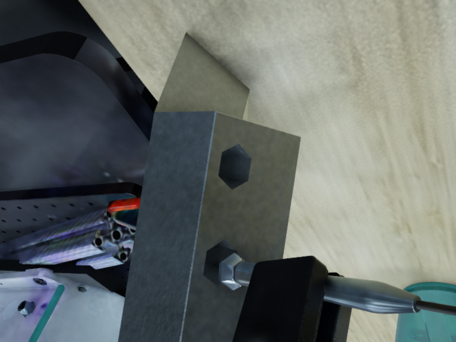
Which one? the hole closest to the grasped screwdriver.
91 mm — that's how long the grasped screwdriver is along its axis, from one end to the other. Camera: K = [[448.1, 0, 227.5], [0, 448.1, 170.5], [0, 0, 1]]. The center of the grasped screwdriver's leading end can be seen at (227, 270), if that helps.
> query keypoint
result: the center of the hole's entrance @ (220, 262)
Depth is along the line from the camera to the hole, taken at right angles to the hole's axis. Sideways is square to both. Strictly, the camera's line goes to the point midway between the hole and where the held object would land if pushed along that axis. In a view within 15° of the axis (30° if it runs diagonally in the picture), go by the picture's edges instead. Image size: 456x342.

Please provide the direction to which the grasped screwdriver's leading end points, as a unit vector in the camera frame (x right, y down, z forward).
[-0.62, 0.06, 0.78]
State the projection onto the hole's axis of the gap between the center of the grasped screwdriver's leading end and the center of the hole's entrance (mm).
6.7
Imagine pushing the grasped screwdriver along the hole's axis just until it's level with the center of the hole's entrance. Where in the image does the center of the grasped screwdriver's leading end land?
(214, 265)
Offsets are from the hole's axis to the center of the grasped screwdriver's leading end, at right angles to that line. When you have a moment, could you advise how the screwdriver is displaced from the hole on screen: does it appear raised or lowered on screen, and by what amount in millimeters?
Lowered, 1.7 mm
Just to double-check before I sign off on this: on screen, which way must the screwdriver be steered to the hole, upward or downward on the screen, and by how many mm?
Upward, 1.7 mm
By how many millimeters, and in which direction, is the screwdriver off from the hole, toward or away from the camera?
2.3 mm toward the camera
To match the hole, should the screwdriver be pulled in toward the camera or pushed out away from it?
Pushed out
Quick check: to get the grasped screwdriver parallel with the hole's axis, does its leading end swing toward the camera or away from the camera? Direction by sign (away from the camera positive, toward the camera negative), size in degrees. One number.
-8
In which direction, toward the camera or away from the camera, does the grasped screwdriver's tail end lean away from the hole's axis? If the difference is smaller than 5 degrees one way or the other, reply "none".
Toward
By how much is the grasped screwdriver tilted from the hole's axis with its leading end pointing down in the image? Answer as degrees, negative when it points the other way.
6
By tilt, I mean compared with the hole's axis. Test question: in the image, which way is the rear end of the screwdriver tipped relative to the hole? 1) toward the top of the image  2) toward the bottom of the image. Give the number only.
1
